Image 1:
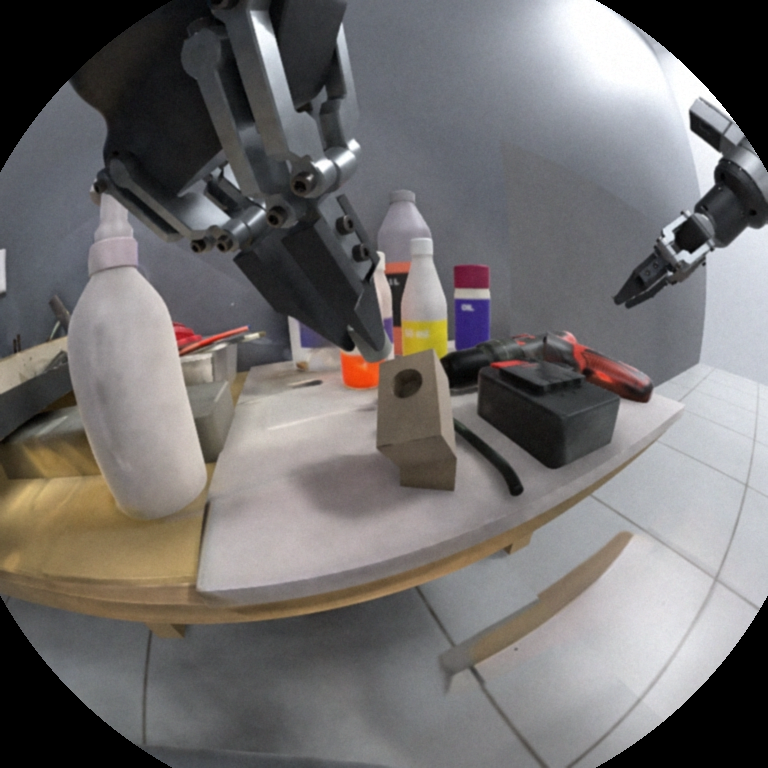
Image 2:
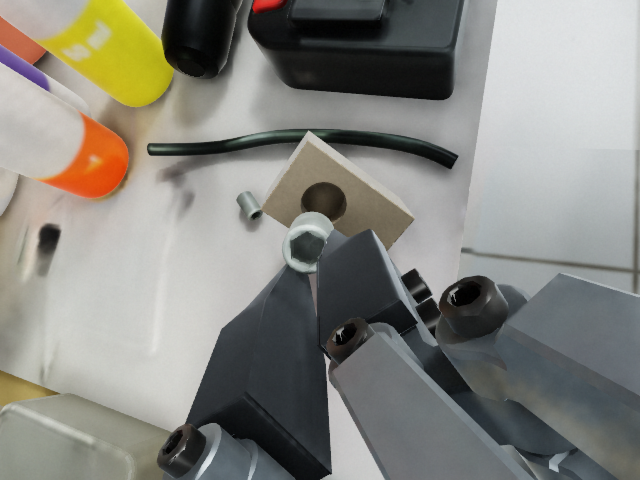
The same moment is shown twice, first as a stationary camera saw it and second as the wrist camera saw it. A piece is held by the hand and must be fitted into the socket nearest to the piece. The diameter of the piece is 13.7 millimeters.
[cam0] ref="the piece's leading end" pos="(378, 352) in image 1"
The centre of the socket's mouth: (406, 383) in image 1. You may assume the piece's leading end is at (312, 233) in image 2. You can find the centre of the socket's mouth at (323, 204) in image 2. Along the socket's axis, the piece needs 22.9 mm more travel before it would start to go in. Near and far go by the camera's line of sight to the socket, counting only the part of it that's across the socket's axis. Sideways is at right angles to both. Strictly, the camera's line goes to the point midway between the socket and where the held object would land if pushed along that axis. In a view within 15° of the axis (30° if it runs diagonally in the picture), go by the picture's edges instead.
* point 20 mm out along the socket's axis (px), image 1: (389, 358)
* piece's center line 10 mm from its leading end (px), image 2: (309, 242)
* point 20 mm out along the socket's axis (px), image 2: (325, 223)
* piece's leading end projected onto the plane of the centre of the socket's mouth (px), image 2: (312, 209)
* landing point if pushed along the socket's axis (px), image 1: (398, 381)
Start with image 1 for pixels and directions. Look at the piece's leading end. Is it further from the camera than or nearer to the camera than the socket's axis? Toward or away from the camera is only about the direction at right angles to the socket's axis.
further
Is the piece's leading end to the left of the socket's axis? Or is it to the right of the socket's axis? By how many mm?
left, 3 mm
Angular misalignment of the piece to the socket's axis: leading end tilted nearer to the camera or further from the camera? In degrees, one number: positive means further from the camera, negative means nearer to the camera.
-5.4
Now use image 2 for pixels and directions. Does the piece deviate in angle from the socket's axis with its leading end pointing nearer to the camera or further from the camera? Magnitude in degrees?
further, 6.4°
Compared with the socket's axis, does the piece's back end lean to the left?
yes
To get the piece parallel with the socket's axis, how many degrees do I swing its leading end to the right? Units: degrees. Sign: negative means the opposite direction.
-4.1
